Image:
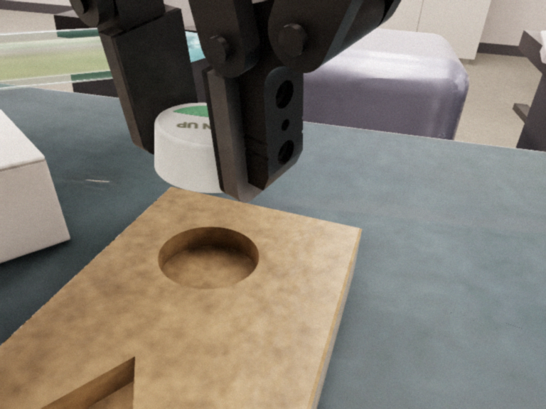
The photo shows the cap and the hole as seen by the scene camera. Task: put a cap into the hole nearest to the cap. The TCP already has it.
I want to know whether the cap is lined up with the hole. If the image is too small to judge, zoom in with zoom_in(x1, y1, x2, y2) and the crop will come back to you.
zoom_in(40, 80, 290, 330)
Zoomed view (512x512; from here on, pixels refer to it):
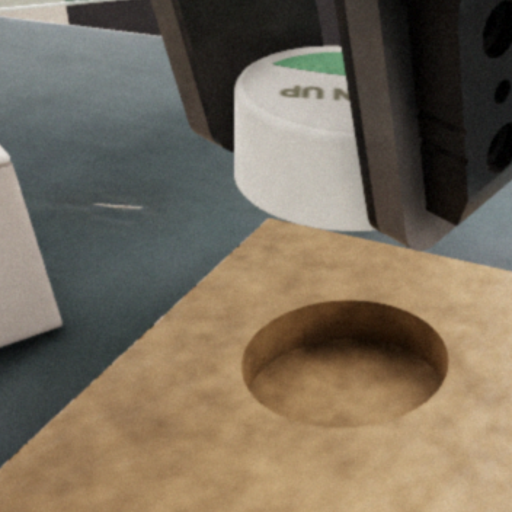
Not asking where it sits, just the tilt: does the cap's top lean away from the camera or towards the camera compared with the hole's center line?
Towards
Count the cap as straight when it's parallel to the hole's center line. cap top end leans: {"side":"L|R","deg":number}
{"side":"R","deg":3.3}
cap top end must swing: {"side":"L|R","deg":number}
{"side":"L","deg":3.3}
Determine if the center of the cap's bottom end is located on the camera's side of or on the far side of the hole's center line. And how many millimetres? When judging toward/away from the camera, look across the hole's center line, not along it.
1 mm to the far side
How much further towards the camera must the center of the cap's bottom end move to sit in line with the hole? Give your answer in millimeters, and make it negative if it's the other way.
1
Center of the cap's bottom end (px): [344, 175]
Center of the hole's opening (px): [346, 358]
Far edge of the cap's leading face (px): [344, 127]
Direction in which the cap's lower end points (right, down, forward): [-0.12, 0.83, 0.54]
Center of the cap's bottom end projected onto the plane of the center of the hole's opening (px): [347, 355]
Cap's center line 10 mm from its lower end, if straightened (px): [343, 110]
